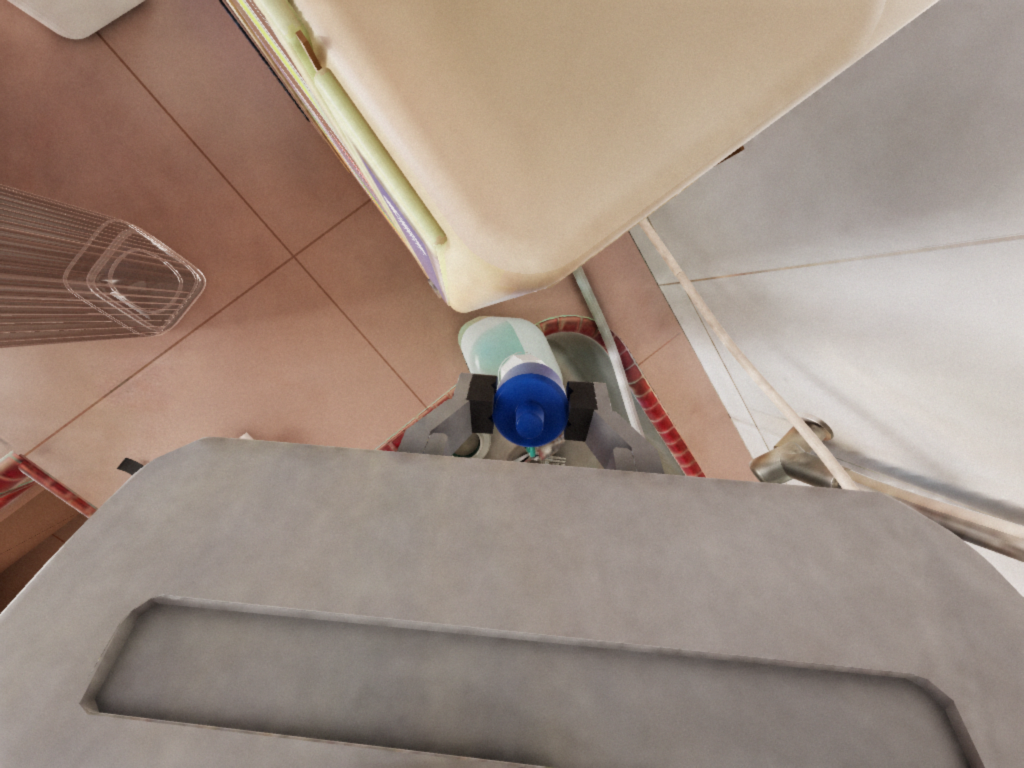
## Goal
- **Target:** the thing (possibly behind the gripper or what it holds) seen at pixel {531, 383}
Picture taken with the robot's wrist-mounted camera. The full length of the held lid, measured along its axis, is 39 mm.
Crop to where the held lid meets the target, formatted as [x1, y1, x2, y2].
[480, 340, 610, 470]
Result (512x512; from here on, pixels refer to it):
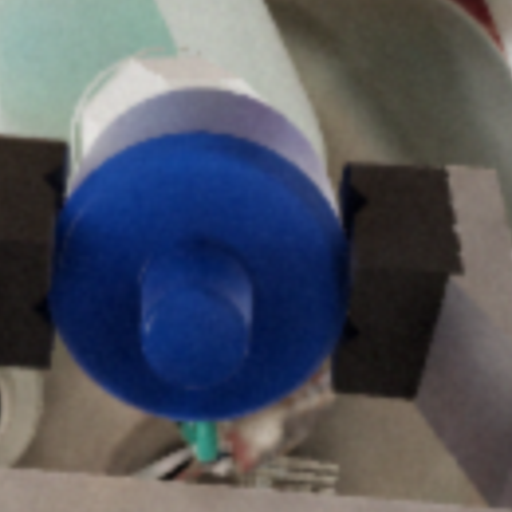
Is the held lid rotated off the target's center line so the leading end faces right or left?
Right
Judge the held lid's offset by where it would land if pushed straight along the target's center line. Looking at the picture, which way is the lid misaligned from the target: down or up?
Down
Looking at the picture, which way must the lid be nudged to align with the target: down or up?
Up
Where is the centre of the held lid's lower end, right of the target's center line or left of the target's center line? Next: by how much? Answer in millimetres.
Left, 2 mm
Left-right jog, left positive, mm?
-2 mm
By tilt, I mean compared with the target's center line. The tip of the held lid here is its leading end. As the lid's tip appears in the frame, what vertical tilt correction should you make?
Tip tilted down
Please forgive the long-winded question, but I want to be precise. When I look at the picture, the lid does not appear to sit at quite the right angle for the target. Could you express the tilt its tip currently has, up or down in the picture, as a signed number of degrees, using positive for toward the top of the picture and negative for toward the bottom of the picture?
+3°
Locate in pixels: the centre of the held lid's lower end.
(201, 213)
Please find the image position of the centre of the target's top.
(204, 173)
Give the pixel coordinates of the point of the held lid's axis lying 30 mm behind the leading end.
(196, 307)
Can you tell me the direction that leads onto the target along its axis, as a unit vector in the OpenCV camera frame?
[-0.19, -0.20, 0.96]
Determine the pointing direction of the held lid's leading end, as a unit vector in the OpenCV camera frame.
[0.07, -0.25, 0.97]
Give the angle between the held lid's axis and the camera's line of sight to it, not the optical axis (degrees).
16°
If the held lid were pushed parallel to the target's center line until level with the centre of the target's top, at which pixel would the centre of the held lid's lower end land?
(186, 199)
